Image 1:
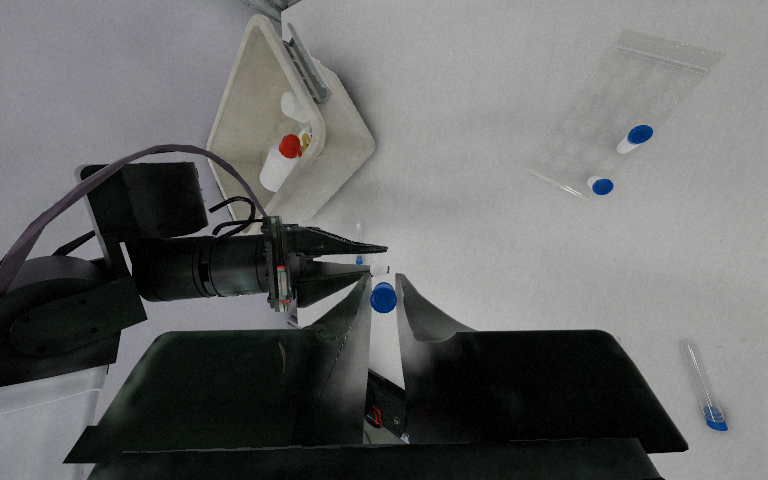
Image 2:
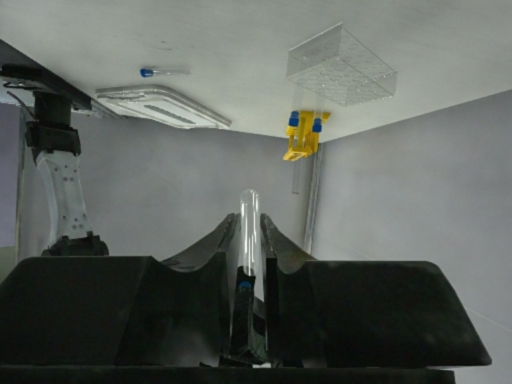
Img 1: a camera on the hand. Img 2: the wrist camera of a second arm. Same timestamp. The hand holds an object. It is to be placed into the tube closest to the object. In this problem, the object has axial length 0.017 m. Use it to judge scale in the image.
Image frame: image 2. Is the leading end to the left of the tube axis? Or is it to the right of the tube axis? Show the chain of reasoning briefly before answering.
Leading end at (245, 286), tube at (251, 268)
Gap along the axis ≈ 33.6 mm
Pushed straight in, it lands at (243, 264)
Its miss has a component of 7.4 px left
Scale that way ≈ 1.29 px/mm
Offset = 7.4 / 1.29 = 5.7 mm
Final answer: Left

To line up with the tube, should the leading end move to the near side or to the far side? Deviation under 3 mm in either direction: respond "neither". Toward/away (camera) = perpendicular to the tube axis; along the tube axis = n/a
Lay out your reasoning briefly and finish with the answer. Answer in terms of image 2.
Leading end at (245, 286), tube at (251, 268)
Gap along the axis ≈ 33.6 mm
Pushed straight in, it lands at (243, 264)
Its miss has a component of 4.8 px to the far side
Scale that way ≈ 1.14 px/mm
Offset = 4.8 / 1.14 = 4.2 mm
Final answer: Near side
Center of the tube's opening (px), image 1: (378, 269)
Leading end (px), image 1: (383, 291)
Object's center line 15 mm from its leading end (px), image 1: (383, 299)
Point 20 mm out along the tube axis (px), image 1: (377, 275)
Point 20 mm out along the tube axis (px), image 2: (251, 282)
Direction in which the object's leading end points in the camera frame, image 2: [0.00, -0.77, -0.64]
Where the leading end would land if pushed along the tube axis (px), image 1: (384, 278)

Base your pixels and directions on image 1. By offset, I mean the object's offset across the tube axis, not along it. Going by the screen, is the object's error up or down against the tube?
The error is down on the screen.

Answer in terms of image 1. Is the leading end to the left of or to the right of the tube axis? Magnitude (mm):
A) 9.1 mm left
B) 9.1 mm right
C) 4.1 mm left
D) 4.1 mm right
D

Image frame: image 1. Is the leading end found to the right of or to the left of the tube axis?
Right
